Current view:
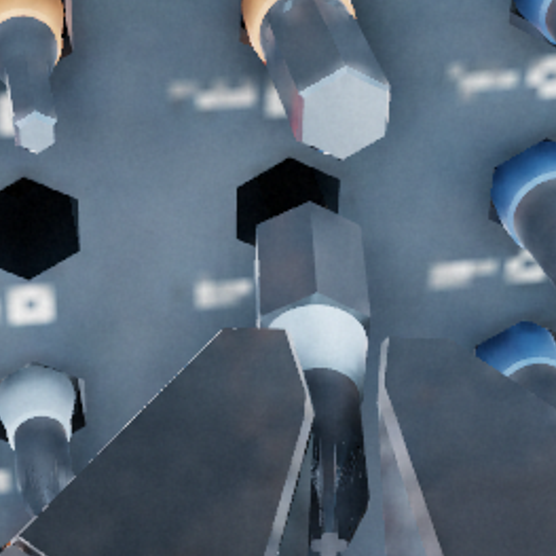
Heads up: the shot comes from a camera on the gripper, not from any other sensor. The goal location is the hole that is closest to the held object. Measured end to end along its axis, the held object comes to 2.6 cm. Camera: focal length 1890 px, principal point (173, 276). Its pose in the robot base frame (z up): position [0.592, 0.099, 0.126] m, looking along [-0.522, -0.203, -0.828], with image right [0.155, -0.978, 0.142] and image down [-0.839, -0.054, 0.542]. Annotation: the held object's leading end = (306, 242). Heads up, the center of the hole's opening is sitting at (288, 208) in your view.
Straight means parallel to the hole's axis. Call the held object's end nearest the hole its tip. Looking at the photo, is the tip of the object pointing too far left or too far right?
It's pointing too far right.
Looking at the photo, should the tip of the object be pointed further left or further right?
It should be pointed further left.
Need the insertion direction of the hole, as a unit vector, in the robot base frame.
[0.00, 0.00, -1.00]
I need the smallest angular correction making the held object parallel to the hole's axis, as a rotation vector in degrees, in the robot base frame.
[8, 7, 0]
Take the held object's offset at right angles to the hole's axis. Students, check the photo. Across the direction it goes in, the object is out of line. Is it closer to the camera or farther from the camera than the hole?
Closer
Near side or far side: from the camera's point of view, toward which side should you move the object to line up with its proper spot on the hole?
Far side
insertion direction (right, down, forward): [-0.14, -0.54, 0.83]
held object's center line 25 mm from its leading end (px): (328, 536)
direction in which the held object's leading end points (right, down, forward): [0.01, -0.62, 0.78]
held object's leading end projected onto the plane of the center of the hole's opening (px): (272, 153)
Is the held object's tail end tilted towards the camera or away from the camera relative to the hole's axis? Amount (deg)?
away, 2.2 degrees
